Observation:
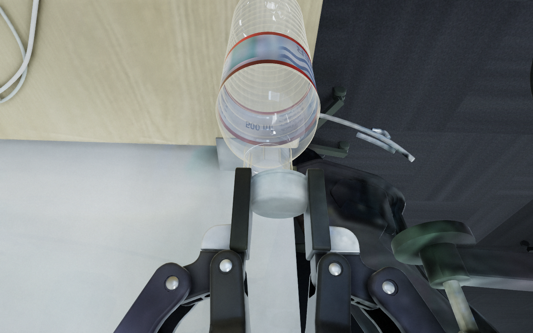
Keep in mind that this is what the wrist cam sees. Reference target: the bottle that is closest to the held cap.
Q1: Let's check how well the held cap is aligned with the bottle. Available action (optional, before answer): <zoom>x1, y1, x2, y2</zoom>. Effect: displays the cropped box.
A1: <zoom>230, 120, 350, 240</zoom>
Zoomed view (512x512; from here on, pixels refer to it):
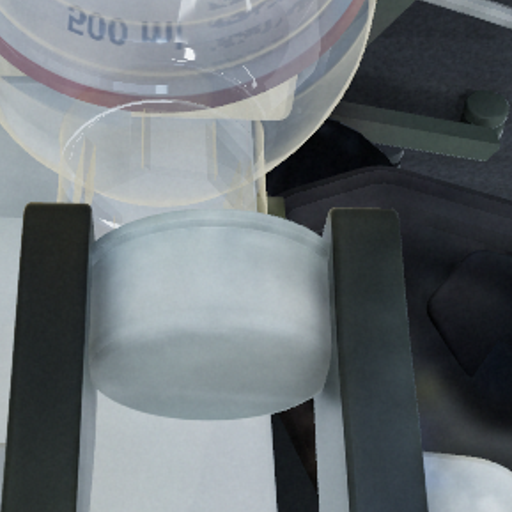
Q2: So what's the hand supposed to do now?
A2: Swing the held cap's back end 10° toward the camera, pivoting on its leading end. Shift the held cap 5.3 mm left and 3.5 mm away from the camera. Then guide it straight on.
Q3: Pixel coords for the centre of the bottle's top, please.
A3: [162, 227]
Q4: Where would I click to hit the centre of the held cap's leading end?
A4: [209, 275]
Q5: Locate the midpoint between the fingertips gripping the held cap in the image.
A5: [210, 245]
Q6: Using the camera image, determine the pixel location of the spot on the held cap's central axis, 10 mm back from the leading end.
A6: [210, 357]
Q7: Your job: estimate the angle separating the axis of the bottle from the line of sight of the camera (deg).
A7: 50°
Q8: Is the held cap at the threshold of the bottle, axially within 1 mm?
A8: no
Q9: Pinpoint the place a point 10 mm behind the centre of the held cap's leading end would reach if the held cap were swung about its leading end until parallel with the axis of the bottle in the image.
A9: [211, 349]
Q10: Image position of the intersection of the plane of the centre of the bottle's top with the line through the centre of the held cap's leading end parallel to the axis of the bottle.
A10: [206, 207]
